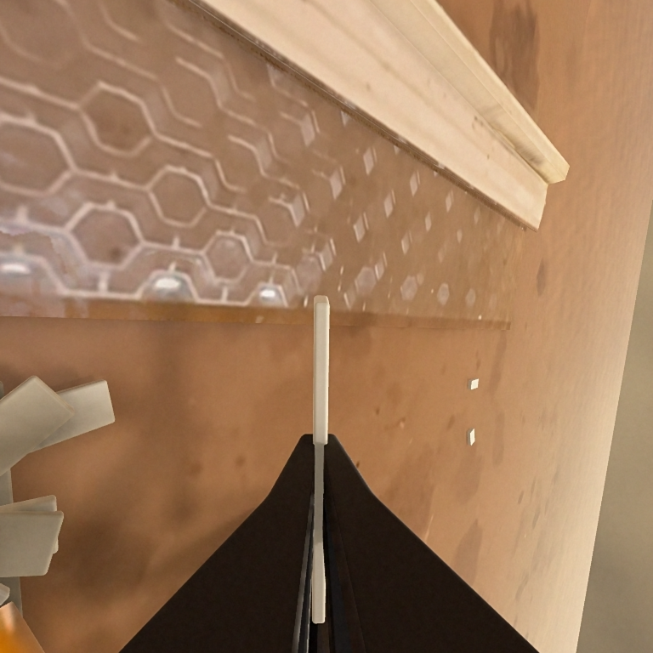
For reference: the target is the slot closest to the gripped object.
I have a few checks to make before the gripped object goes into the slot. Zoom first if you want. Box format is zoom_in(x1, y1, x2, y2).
zoom_in(140, 383, 410, 653)
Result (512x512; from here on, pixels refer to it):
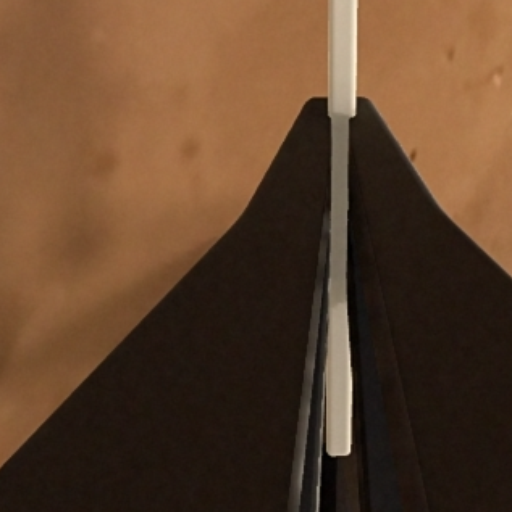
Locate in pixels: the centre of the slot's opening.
[325, 484]
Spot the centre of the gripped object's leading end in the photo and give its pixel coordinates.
[337, 422]
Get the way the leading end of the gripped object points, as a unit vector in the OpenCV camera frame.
[-0.01, 0.98, 0.22]
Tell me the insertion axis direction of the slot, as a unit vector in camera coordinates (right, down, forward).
[-0.02, 0.98, 0.17]
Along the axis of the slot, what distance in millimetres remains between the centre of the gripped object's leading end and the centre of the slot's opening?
7.6 mm
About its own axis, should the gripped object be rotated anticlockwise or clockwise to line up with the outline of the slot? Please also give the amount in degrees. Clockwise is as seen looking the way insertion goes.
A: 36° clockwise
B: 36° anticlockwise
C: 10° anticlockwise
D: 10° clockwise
C
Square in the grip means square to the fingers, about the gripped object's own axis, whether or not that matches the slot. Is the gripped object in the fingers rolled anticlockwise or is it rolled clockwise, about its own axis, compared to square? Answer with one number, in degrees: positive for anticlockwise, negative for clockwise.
0
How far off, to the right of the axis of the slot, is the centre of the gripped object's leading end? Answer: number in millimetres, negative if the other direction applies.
1.5
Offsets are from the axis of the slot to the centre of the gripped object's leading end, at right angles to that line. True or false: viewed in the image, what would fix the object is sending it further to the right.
False
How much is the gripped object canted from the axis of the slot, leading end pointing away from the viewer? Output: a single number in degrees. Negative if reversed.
3
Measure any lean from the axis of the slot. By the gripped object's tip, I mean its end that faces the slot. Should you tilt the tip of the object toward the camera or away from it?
toward
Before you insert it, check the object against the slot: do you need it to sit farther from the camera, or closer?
Closer
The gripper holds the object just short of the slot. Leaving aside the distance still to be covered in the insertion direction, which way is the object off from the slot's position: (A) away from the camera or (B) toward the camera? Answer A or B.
A
